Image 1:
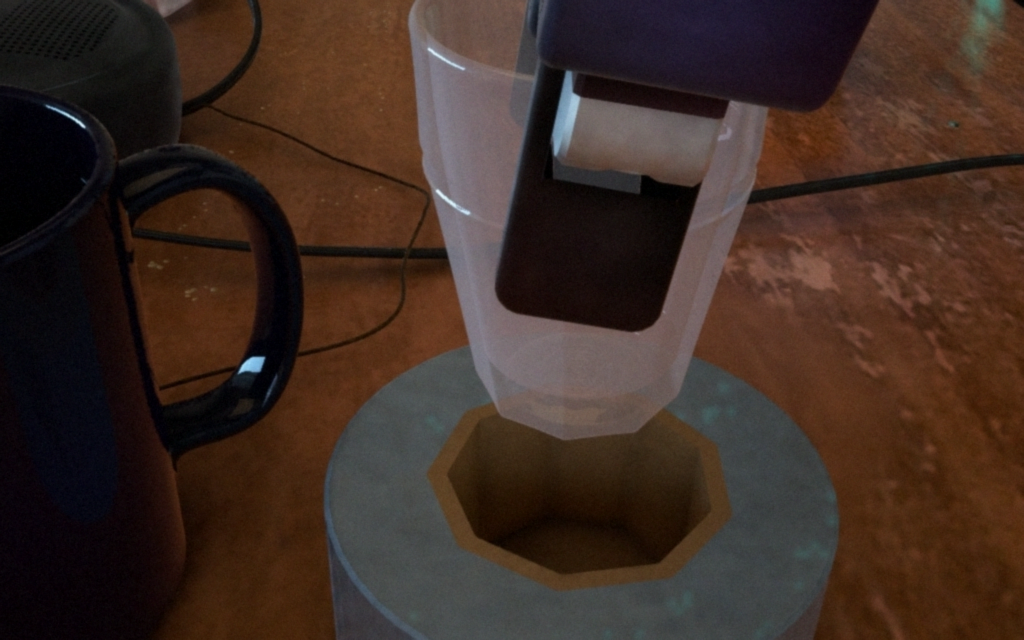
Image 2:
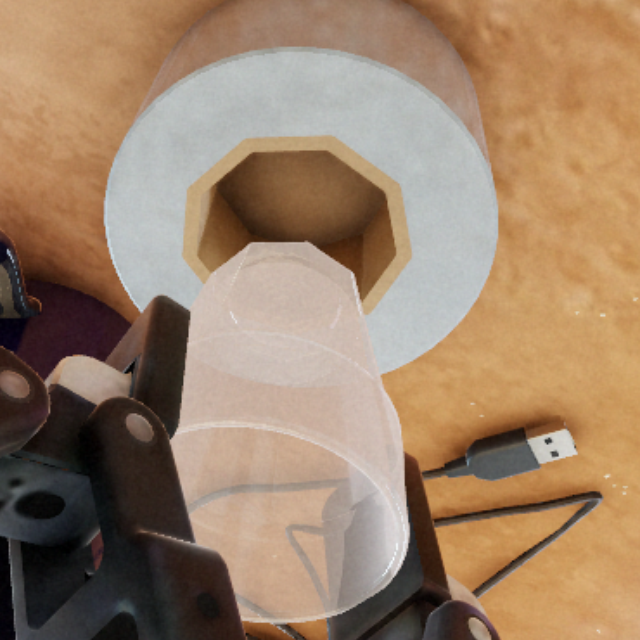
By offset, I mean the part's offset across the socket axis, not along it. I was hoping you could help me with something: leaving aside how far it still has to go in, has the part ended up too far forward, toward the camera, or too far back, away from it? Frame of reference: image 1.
forward

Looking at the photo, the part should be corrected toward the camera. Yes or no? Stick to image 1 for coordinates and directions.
No

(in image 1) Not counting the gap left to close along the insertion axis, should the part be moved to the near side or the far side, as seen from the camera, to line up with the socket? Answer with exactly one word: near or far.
far

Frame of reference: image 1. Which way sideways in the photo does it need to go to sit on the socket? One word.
right
